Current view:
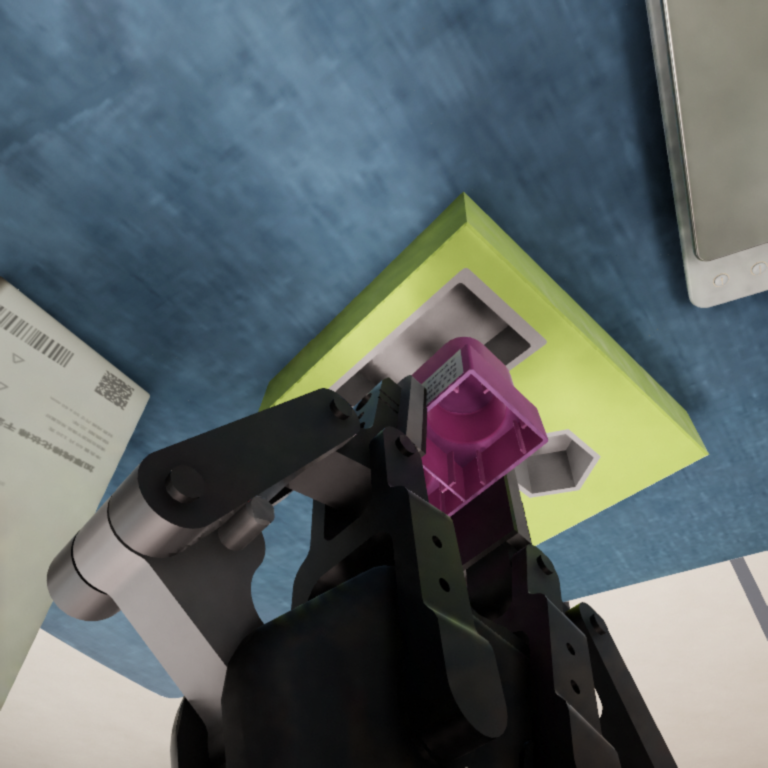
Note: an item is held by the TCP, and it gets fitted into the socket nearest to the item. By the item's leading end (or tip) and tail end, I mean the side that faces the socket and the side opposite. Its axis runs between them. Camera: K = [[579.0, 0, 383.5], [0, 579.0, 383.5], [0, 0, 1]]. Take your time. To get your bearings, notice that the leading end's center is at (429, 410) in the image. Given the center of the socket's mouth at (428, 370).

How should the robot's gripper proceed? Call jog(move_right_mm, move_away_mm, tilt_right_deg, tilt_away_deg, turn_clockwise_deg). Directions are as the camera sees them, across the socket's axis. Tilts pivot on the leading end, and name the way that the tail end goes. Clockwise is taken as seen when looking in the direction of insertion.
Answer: jog(-0.5, -0.4, 0, 12, 0)
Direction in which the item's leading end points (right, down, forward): [0.07, -0.43, 0.90]
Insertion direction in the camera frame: [0.07, -0.62, 0.79]
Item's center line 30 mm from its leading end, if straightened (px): (429, 473)
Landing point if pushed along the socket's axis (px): (429, 371)
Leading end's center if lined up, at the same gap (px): (428, 409)
